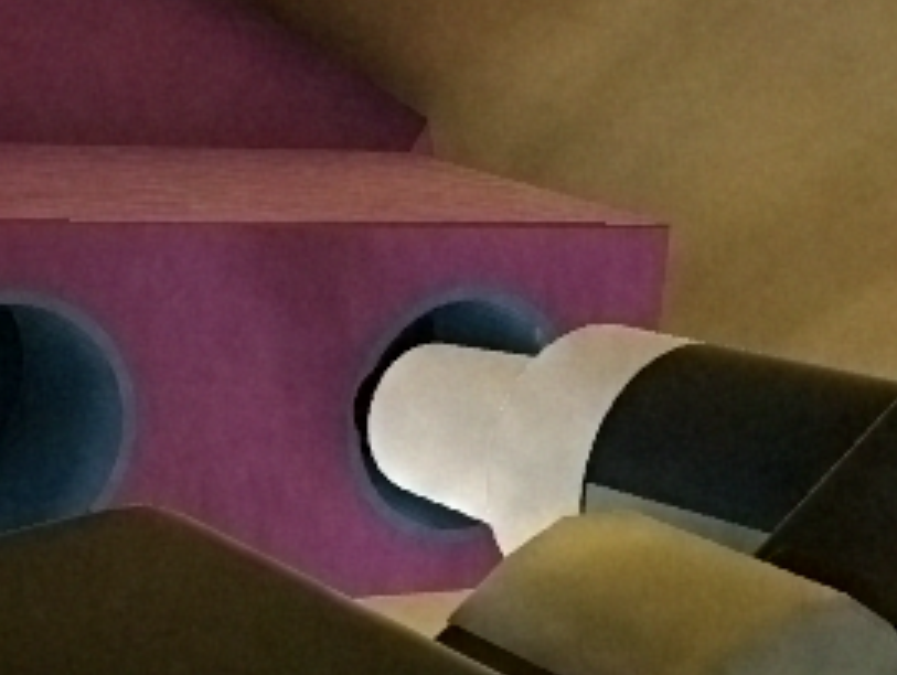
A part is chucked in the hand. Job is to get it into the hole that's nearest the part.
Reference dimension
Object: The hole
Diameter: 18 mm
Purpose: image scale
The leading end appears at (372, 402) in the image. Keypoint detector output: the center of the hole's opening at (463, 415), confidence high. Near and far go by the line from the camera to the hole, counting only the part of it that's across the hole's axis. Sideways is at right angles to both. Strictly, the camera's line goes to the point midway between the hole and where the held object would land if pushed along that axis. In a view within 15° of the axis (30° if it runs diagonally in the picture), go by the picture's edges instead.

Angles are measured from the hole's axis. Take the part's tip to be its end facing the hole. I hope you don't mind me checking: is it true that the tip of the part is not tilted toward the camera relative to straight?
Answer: No
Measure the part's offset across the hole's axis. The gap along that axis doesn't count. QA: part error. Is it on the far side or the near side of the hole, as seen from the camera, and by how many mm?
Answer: Near side, 12.0 mm
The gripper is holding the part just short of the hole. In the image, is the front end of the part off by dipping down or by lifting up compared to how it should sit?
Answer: down
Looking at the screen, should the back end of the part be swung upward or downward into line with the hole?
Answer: downward
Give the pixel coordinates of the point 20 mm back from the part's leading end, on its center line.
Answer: (563, 454)
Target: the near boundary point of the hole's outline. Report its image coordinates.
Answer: (371, 373)
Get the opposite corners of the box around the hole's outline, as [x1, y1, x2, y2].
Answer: [359, 299, 563, 528]
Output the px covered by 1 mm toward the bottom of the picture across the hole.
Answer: 13.1
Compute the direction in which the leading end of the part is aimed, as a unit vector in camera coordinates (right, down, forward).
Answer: [-0.60, -0.16, 0.79]
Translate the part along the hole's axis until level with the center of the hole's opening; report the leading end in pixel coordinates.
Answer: (329, 382)
